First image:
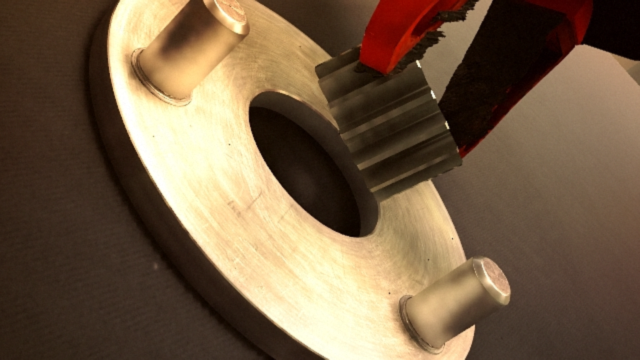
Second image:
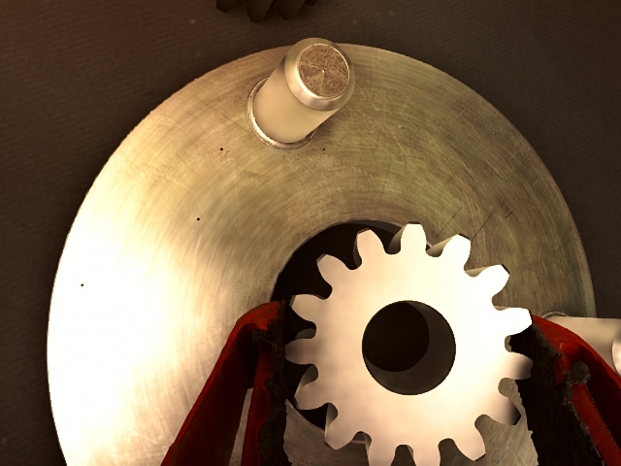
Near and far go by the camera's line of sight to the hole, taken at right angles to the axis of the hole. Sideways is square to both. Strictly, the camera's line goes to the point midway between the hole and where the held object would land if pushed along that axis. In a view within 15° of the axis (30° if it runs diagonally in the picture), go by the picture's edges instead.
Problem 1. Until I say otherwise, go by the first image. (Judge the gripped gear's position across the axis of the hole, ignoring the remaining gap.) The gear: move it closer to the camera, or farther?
Closer

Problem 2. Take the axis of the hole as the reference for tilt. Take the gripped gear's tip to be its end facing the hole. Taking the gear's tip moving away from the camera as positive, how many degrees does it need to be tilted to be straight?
18°

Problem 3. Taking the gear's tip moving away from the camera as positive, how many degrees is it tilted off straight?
-18°

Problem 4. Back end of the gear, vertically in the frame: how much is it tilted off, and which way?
15°, down
